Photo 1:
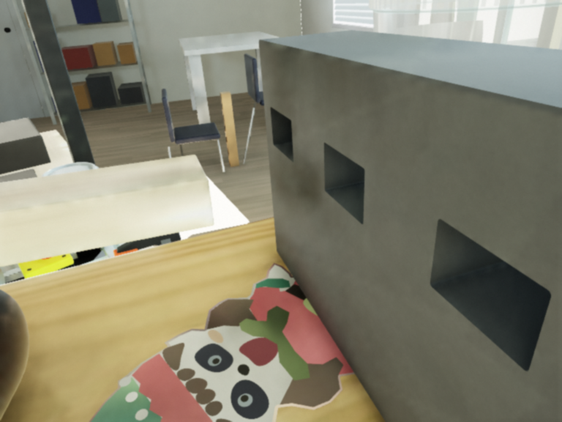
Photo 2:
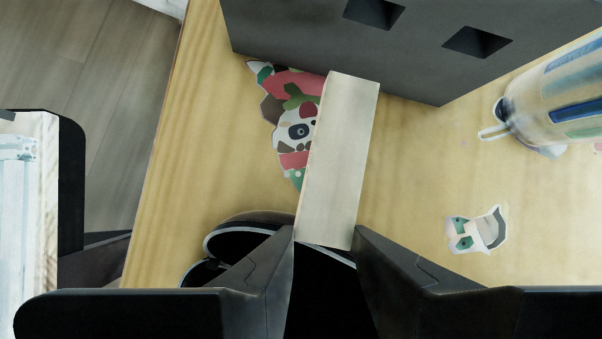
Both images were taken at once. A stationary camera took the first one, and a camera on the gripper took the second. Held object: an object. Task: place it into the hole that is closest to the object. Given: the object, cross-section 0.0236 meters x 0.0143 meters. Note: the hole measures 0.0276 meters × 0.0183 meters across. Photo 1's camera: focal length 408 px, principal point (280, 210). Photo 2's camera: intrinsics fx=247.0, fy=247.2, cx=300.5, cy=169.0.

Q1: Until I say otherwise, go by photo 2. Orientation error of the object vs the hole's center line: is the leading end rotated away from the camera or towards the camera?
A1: Away
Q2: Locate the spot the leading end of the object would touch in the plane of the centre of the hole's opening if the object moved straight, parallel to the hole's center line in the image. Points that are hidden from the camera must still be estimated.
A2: (366, 2)
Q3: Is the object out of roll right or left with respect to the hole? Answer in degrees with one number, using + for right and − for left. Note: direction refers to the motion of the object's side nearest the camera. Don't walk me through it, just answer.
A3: -1
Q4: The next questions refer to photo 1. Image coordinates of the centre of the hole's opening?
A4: (342, 181)
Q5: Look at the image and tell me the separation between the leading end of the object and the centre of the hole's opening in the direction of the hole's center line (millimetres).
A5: 43.0 mm
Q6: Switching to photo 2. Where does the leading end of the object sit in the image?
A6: (350, 83)
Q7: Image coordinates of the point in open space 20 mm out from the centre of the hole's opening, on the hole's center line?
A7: (365, 48)
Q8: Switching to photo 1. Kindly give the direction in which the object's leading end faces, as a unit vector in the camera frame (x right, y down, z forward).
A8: [0.94, -0.18, 0.27]
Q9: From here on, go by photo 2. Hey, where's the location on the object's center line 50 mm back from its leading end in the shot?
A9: (330, 186)
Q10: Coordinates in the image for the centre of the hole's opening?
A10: (372, 12)
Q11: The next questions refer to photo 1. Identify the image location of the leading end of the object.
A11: (204, 187)
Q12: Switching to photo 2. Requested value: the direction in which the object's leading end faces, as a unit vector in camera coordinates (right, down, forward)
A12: [0.21, -0.97, 0.14]
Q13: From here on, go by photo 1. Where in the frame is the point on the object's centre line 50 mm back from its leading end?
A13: (16, 219)
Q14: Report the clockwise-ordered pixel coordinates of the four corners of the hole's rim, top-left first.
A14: (323, 141), (364, 169), (363, 225), (324, 190)
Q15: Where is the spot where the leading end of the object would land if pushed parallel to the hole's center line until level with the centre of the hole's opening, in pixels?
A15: (335, 162)
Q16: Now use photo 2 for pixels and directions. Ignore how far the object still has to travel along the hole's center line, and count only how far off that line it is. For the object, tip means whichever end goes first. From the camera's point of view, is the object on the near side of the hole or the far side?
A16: The near side.
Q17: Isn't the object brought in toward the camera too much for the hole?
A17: Yes
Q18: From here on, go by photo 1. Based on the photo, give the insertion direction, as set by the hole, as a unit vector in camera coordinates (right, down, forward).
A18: [0.94, -0.21, 0.26]
